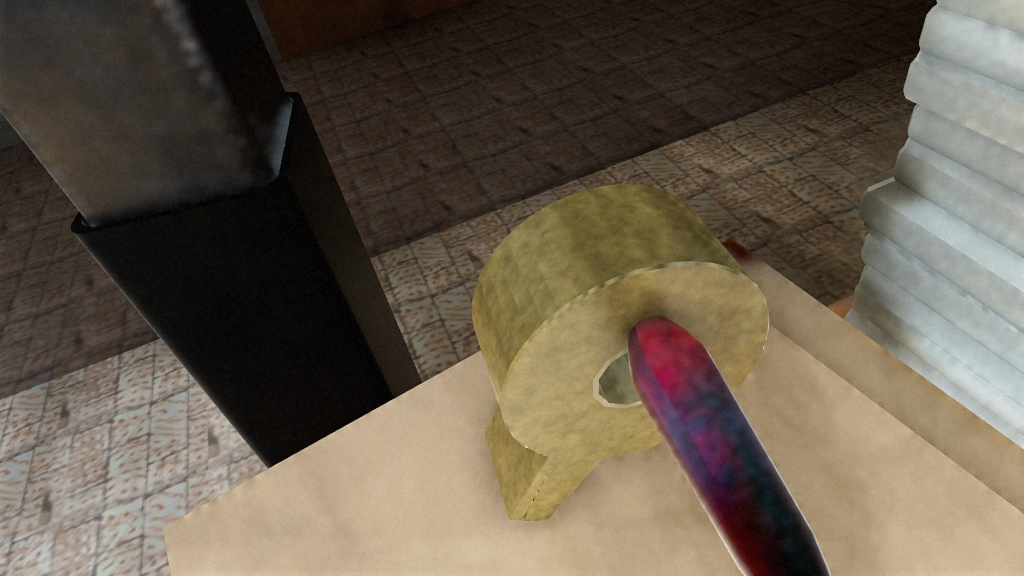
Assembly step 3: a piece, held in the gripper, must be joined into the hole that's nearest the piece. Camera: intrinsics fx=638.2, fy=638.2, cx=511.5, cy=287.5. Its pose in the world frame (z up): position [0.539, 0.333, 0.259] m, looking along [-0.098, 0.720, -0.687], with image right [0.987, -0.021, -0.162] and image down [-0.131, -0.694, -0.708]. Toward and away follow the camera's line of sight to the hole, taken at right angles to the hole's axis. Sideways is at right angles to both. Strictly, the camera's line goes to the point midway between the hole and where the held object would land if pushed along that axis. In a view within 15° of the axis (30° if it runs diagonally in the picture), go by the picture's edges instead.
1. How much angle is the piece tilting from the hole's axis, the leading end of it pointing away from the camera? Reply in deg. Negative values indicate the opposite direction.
-1
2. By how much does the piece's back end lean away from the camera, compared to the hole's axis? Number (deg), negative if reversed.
1
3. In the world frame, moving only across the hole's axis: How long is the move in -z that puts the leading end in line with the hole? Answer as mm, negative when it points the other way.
15.3
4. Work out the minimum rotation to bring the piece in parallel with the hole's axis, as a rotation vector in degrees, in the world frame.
[-1, 0, 0]
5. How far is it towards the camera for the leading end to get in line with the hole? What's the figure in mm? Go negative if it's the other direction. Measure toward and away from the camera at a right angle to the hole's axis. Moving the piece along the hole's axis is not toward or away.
-13.9
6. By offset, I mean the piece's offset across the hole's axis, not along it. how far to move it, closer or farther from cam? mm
farther, 13.9 mm
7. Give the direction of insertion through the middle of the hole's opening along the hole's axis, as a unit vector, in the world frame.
[-0.24, 0.97, 0.00]
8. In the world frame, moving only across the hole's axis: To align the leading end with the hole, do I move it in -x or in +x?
-x
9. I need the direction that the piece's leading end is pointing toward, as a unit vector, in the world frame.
[-0.24, 0.97, 0.02]
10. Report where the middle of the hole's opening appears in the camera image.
(639, 375)
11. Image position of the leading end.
(649, 332)
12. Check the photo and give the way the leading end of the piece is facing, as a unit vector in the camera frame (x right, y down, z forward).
[-0.26, -0.65, 0.71]
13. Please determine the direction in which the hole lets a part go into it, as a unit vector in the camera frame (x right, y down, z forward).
[-0.26, -0.64, 0.72]
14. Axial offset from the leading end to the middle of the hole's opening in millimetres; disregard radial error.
1.1 mm
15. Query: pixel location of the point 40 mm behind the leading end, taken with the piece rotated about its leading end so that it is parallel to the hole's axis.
(747, 495)
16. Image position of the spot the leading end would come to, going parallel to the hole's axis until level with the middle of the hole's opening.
(647, 328)
